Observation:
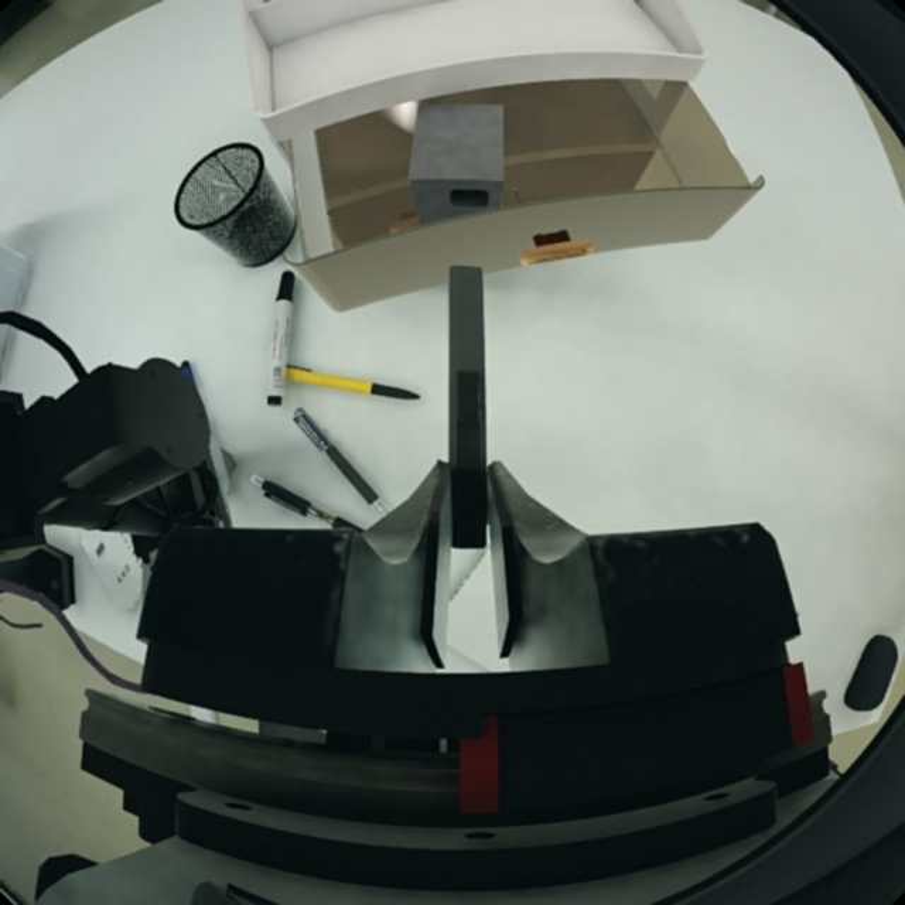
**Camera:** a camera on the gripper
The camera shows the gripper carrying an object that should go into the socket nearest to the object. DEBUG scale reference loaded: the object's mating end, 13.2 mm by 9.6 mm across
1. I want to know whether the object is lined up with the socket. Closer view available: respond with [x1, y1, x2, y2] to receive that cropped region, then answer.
[310, 70, 600, 360]
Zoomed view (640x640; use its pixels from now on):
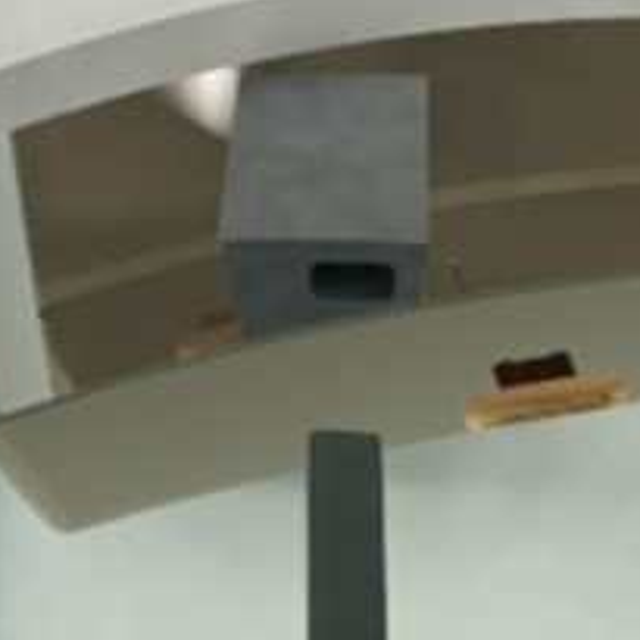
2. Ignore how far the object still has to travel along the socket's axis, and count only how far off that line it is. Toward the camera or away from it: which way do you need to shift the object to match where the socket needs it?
Away
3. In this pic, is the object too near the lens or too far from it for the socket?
Too near
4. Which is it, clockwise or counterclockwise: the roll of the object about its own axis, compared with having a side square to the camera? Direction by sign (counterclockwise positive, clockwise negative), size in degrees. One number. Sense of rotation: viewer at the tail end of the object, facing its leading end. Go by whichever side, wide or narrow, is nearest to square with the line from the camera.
-5
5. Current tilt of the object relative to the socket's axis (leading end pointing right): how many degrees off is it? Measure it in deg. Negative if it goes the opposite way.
-3
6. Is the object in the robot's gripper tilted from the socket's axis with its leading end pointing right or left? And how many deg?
3° left
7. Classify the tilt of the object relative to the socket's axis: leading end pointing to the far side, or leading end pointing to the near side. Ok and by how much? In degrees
5° to the far side
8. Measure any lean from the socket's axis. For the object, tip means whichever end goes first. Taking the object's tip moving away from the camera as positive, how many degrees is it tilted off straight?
5°
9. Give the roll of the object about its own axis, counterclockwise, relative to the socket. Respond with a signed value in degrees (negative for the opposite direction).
-7
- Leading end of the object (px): [343, 439]
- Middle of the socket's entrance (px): [352, 282]
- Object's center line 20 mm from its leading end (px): [344, 539]
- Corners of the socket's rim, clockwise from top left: [307, 262], [396, 264], [394, 301], [311, 299]
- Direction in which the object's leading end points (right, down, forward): [0.00, -0.99, 0.11]
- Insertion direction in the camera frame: [0.05, -1.00, 0.03]
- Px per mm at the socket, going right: 5.0
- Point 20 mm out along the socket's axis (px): [348, 362]
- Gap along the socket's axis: 42 mm
